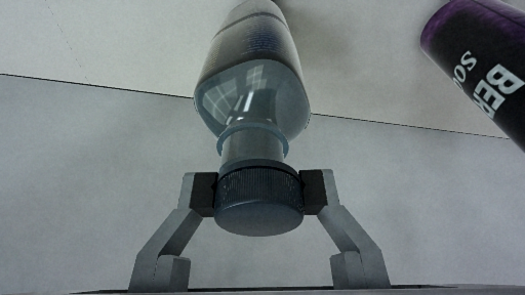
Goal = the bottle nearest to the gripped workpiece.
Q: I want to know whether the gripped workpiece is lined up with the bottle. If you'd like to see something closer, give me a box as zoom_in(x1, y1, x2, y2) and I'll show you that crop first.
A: zoom_in(180, 110, 330, 260)
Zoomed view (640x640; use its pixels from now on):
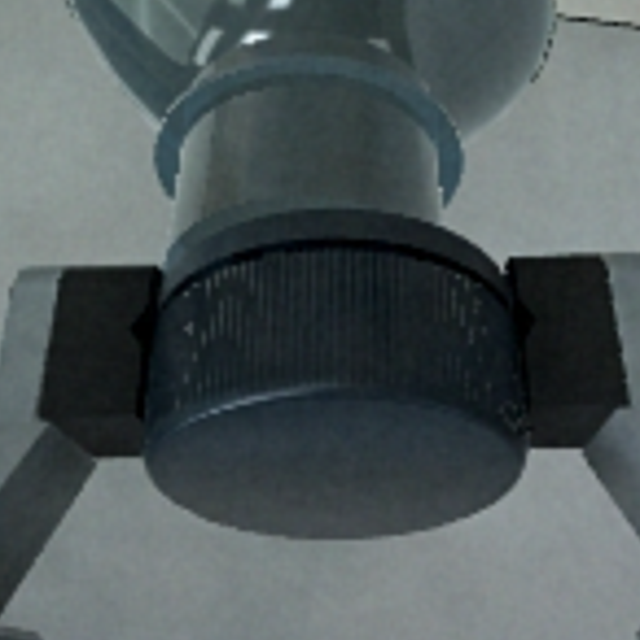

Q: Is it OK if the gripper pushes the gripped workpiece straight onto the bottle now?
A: Not yet. Move the gripped workpiece 3.5 mm to the left. Then push it straight on.

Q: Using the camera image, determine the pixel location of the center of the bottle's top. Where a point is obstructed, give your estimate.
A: (306, 281)

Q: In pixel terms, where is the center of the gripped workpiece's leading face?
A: (336, 313)

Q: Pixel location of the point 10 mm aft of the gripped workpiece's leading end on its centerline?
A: (335, 396)

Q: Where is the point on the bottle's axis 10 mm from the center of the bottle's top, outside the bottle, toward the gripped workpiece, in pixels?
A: (303, 360)

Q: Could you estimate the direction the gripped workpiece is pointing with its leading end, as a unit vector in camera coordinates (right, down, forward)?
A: [-0.01, -0.76, 0.65]

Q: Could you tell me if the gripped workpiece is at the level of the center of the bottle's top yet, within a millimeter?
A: No

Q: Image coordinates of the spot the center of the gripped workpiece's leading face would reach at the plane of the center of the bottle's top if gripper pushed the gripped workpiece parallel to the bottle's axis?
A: (336, 280)

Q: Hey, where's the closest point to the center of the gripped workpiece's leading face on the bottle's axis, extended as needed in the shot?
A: (305, 315)

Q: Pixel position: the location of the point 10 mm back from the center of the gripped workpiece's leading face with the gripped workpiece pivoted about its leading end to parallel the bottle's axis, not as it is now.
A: (335, 396)
